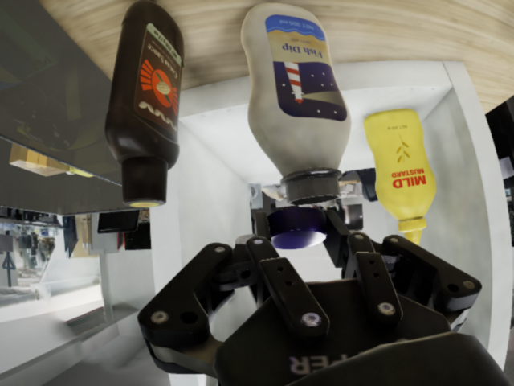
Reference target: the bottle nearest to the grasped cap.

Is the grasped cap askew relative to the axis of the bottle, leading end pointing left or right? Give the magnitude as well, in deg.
0°
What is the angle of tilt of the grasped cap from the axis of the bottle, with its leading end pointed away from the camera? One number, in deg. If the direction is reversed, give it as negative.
19
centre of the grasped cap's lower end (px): [294, 220]
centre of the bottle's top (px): [314, 200]
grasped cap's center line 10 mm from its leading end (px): [296, 234]
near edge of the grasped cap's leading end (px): [291, 207]
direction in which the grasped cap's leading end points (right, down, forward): [-0.03, -0.87, 0.48]
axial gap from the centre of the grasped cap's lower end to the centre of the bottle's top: 10.5 mm
